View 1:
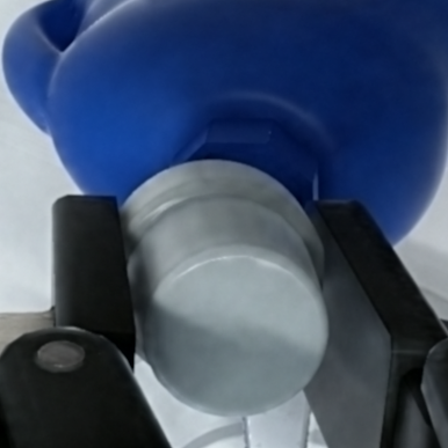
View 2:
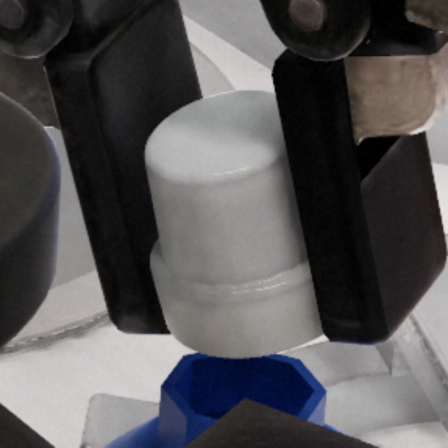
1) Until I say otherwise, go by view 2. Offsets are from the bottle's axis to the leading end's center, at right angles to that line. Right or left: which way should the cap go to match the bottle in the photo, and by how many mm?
Left, 2.2 mm
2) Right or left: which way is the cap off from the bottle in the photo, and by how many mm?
Right, 2.2 mm
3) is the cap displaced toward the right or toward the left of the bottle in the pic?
toward the right
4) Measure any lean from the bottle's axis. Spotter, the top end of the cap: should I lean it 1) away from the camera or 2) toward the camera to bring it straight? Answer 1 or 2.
1
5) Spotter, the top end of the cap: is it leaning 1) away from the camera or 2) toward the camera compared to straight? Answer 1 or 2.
2
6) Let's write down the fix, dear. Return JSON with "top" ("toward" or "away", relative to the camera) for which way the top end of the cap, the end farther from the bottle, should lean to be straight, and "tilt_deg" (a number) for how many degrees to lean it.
{"top": "away", "tilt_deg": 4}
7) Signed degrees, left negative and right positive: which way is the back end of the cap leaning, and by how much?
-16°
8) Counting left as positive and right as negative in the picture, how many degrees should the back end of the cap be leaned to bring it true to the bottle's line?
-16°
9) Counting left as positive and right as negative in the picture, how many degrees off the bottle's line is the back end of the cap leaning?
16°
